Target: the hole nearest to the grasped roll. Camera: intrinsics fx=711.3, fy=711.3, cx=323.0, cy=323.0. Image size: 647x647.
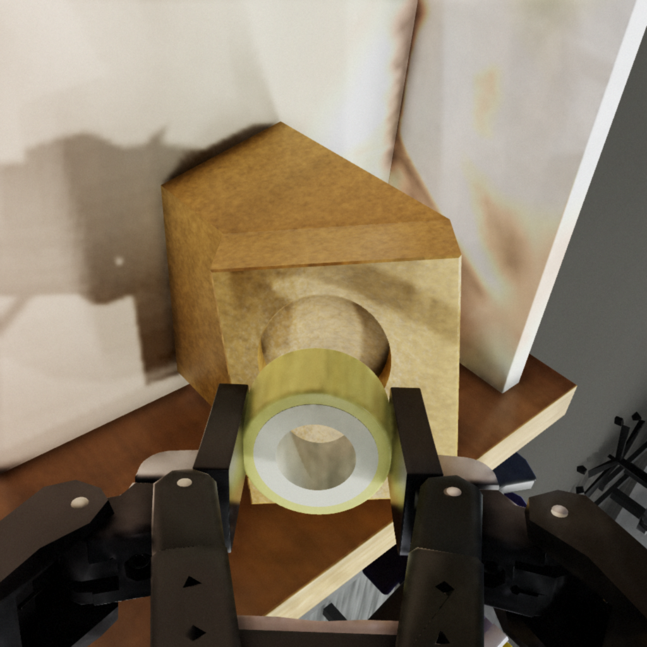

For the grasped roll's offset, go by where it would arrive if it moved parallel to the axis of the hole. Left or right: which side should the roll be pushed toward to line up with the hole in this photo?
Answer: right
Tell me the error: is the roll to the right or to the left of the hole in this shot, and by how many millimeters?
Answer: To the left, 0.9 millimeters
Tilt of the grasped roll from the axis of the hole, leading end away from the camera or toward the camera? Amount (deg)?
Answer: Toward, 5°
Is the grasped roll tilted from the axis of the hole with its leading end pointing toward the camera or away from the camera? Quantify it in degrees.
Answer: Toward, 5°
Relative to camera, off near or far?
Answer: Near
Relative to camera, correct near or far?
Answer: Far
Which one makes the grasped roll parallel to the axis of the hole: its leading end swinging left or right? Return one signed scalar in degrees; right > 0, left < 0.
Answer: 1
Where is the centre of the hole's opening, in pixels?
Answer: (324, 362)
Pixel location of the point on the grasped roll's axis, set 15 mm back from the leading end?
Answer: (316, 454)
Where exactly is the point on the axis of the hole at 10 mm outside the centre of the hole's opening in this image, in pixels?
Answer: (323, 382)
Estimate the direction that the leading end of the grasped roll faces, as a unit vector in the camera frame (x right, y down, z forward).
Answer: [0.02, -0.58, 0.82]
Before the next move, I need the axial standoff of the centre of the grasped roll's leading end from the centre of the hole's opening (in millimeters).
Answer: 26.7 mm
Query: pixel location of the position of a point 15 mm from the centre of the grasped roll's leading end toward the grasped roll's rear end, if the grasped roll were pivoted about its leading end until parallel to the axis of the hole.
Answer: (316, 450)
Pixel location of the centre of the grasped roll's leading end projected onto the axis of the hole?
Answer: (321, 420)
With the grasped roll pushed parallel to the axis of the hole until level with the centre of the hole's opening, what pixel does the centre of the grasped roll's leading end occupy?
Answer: (321, 353)
